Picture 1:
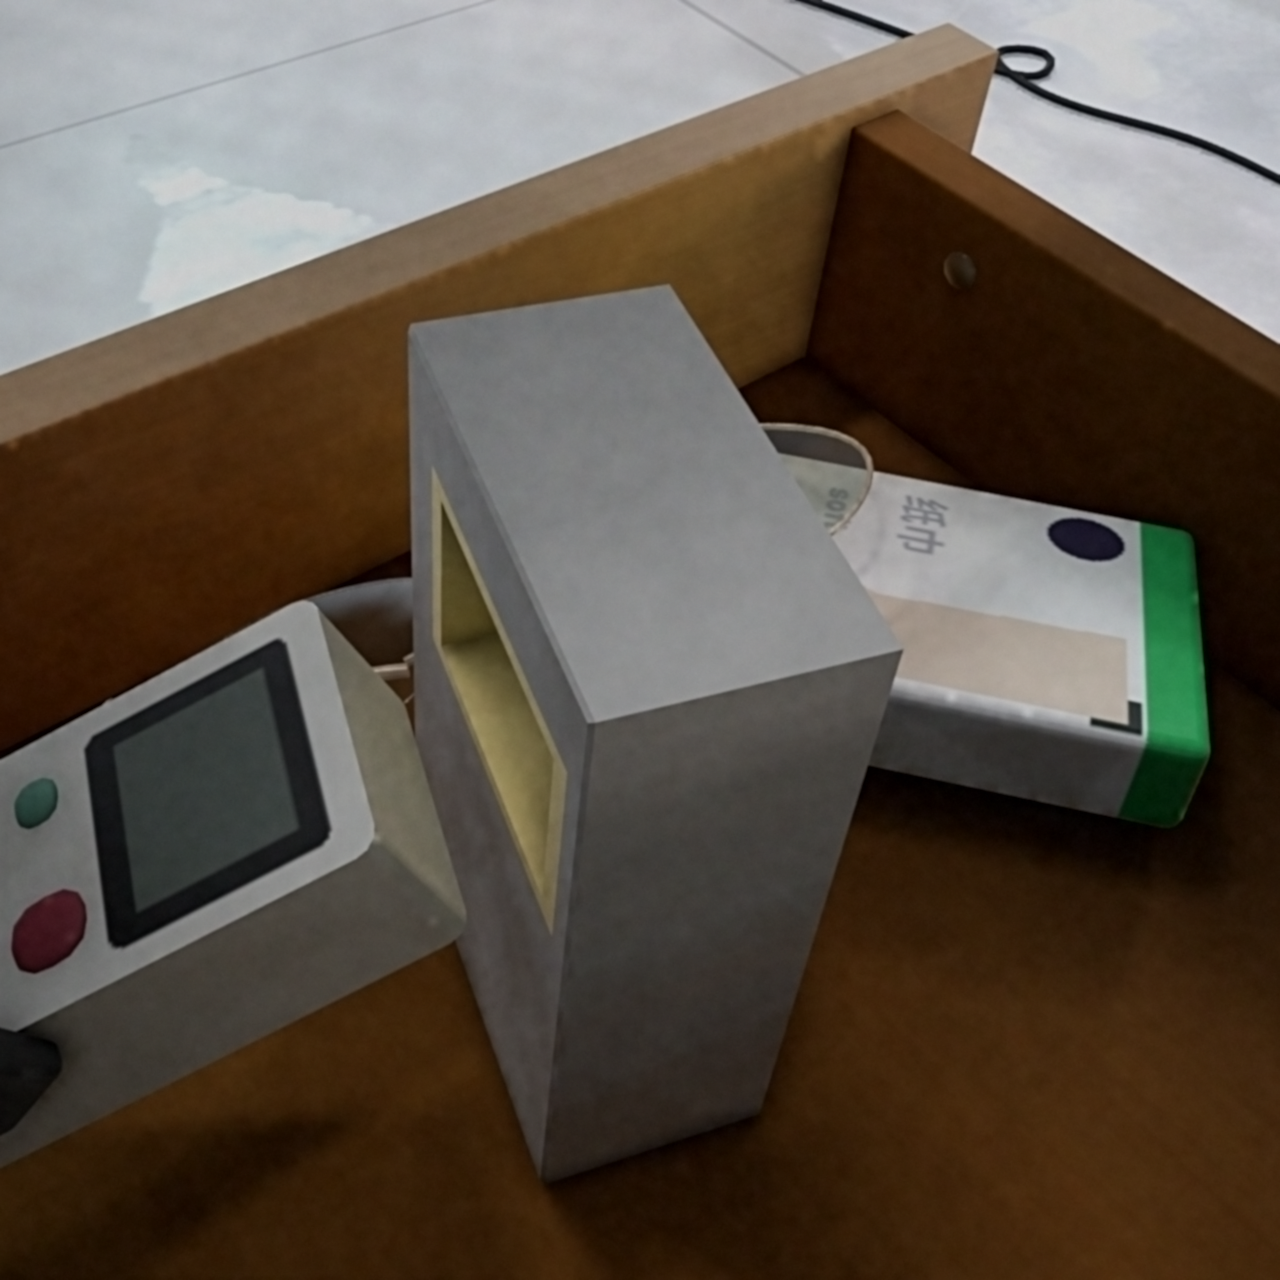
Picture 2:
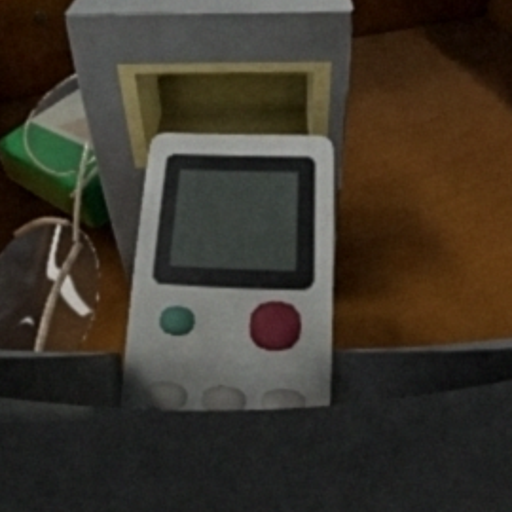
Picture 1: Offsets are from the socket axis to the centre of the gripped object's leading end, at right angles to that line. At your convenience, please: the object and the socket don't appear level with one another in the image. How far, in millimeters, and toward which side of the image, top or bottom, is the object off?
Toward the bottom, 4.8 mm

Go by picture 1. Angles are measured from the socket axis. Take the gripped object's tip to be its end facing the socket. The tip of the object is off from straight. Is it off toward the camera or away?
toward

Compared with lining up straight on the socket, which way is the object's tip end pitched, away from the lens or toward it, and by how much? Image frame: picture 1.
Toward the lens, 23°

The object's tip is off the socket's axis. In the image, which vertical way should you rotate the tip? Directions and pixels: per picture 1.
Down

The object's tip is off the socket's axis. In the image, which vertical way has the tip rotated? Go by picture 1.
Up

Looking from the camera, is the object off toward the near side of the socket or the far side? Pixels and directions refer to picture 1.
Near side

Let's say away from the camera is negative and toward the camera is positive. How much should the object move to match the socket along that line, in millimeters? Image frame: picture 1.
-2.7 mm
